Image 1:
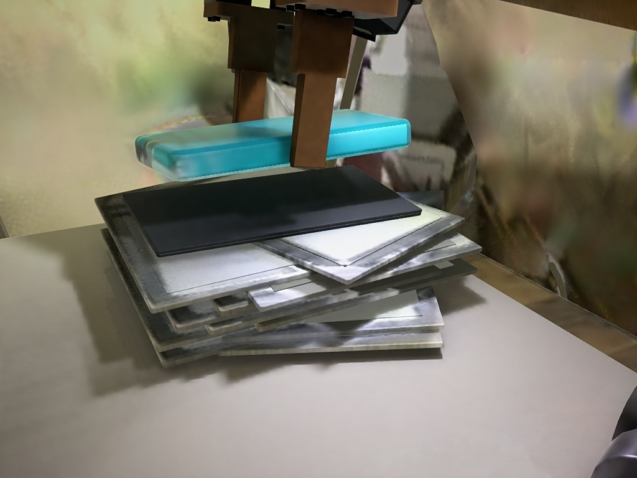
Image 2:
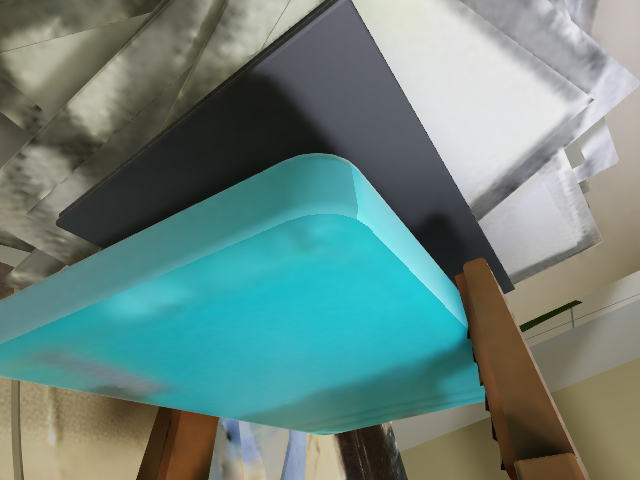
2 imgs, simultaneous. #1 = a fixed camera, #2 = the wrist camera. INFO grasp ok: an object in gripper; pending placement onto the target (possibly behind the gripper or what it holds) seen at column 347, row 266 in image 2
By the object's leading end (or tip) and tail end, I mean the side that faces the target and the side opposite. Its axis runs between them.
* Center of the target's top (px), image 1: (269, 201)
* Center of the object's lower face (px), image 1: (274, 154)
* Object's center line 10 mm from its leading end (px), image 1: (272, 131)
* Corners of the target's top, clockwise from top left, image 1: (120, 193), (352, 163), (424, 208), (156, 251)
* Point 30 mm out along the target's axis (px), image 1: (268, 133)
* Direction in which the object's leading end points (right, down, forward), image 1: [0.08, 0.96, 0.27]
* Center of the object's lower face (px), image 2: (318, 333)
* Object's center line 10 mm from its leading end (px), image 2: (322, 377)
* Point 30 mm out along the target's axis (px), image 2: (381, 375)
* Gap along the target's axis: 17.5 mm
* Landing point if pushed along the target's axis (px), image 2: (304, 273)
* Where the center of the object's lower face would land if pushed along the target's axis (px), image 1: (274, 192)
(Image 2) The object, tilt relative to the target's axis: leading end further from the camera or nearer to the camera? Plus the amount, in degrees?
5 degrees nearer
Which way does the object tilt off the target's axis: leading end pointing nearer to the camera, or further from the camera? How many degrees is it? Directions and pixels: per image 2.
5 degrees nearer
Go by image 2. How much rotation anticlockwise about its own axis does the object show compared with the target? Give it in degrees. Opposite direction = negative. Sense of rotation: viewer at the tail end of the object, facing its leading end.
0
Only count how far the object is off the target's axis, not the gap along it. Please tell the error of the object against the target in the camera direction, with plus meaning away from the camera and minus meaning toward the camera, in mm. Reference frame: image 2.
-1.9 mm
